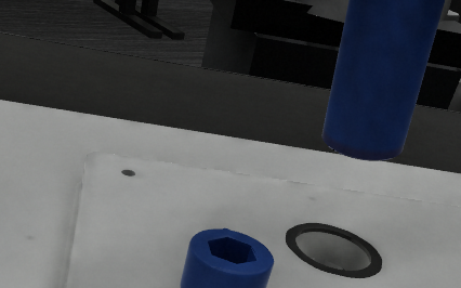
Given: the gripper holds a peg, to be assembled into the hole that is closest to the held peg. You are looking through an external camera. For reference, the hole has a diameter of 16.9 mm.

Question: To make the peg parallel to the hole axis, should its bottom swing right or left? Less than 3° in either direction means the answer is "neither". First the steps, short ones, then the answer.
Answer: Bottom at [361, 143]
20 mm back along its center line: [385, 43]
If it were straight, that would be at [396, 43]
The difference has a component of 10.1 px left
At about 5.53 px/mm, that's 10.1 / 5.53 = 1.8 mm
Its upper end leans asin(1.8 / 20) = 5° that way, so its bottom points right
So: Left
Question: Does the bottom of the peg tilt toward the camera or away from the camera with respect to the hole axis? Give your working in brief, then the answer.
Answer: If it were straight, the peg would be seen about 72° from end-on
It's seen about 66° from end-on
Its upper end leans 72 - 66 = 6° toward the camera, so its bottom points away from the camera
So: Away
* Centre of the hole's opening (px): [333, 248]
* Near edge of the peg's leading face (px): [355, 160]
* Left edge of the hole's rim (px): [296, 235]
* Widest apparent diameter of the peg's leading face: 82 px
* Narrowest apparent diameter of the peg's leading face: 34 px
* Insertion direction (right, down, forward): [-0.20, 0.83, 0.52]
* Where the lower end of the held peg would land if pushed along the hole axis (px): [325, 246]
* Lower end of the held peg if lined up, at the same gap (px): [370, 145]
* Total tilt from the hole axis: 8°
